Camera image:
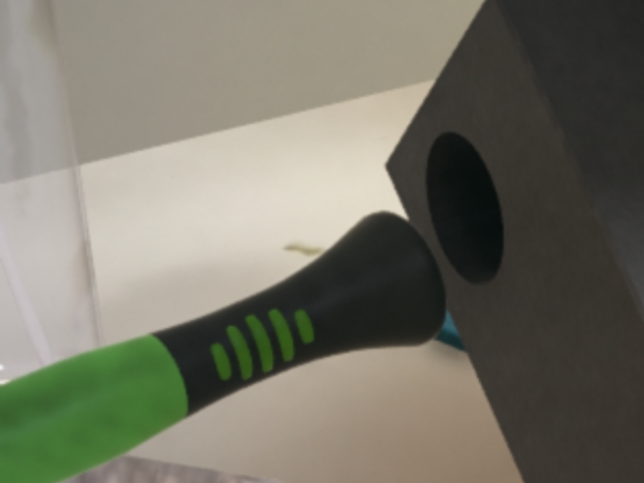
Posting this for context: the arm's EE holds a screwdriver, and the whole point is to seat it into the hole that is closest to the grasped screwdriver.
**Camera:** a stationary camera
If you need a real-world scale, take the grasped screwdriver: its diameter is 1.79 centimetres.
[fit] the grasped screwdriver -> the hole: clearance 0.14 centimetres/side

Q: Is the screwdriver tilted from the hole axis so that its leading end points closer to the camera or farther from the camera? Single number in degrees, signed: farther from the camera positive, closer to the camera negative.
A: 2.3

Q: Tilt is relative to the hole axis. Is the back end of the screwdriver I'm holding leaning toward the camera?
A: Yes.

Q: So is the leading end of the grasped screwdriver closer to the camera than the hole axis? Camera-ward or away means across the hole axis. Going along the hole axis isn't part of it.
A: yes

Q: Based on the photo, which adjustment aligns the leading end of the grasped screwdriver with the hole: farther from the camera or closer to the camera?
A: farther

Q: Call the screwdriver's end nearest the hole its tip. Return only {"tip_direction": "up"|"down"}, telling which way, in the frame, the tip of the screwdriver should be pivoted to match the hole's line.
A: {"tip_direction": "down"}

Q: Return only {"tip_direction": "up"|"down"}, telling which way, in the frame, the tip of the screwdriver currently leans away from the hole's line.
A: {"tip_direction": "up"}

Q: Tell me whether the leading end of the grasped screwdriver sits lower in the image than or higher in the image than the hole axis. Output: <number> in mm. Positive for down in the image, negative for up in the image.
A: 6

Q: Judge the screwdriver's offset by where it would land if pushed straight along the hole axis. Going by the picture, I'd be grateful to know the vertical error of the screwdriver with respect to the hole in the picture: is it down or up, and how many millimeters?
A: Down, 6 mm

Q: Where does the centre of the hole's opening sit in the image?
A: [464, 208]

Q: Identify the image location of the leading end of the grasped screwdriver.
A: [416, 270]

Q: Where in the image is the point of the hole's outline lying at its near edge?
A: [498, 199]

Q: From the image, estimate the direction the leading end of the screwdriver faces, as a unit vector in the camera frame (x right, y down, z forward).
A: [0.78, -0.34, 0.53]

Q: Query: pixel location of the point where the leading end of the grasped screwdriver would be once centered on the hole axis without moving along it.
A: [391, 226]

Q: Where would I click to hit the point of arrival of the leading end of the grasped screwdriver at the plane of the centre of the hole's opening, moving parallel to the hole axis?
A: [488, 252]

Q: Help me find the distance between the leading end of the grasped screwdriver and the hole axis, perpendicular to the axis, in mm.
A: 7 mm
